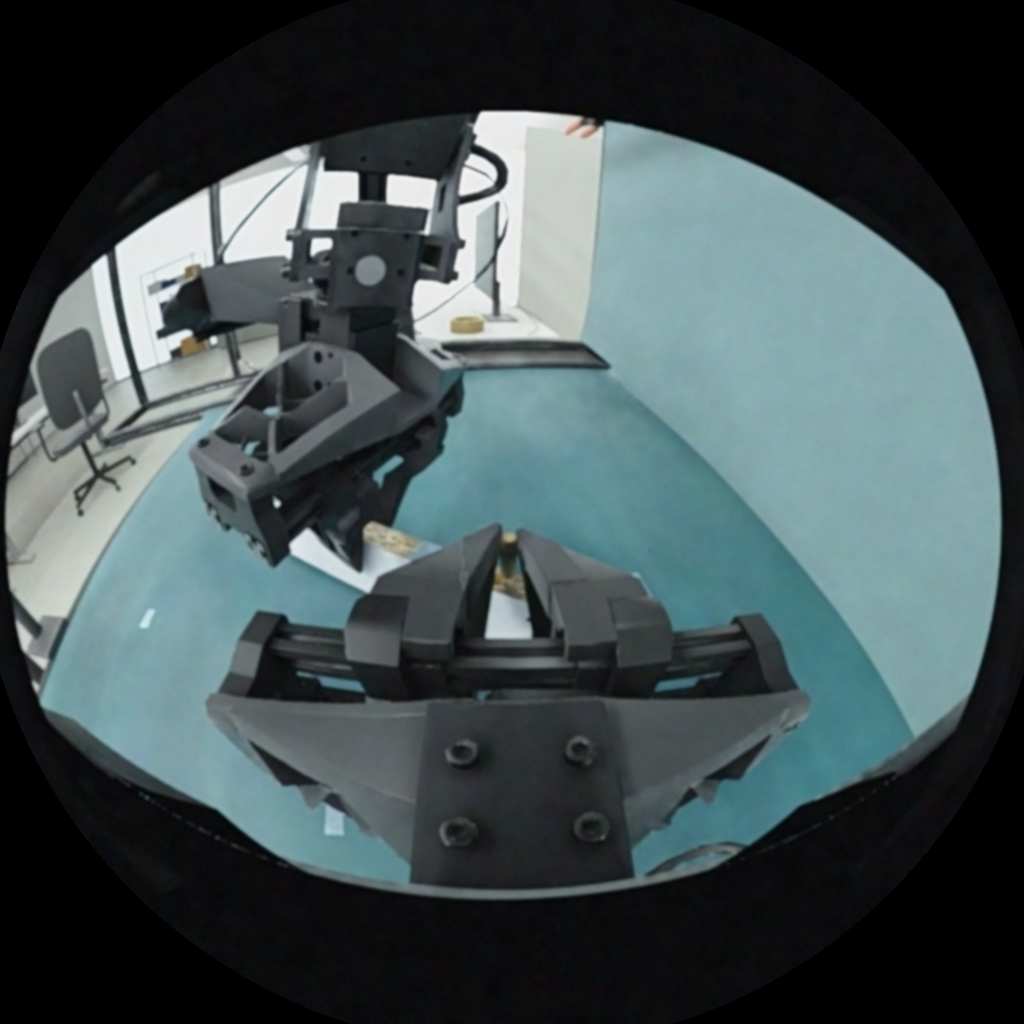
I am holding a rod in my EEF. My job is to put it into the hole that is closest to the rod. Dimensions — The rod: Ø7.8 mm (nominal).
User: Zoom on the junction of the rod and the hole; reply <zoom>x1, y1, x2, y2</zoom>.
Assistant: <zoom>460, 520, 560, 620</zoom>
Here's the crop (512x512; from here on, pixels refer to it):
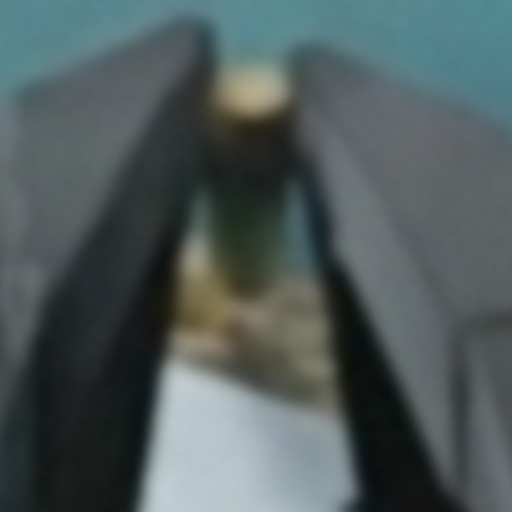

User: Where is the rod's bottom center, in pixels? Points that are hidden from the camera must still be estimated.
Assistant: x=246, y=280

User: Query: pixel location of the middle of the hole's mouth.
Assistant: x=192, y=304

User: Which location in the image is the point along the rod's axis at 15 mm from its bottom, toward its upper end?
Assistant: x=248, y=168

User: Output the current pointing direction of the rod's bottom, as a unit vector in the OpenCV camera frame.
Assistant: [-0.02, 0.77, 0.64]

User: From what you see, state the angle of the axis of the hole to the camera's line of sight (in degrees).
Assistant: 40°

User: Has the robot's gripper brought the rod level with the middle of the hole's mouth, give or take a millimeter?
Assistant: No

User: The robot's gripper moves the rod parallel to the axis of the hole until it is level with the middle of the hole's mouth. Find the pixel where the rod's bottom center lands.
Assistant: x=243, y=319

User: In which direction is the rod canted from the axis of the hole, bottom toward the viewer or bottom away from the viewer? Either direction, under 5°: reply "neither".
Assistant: neither

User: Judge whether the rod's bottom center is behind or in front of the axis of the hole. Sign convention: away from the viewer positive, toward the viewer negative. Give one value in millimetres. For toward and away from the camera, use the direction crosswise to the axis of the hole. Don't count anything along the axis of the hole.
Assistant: -1.7

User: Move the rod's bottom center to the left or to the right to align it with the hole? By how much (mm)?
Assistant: Left, 4.9 mm
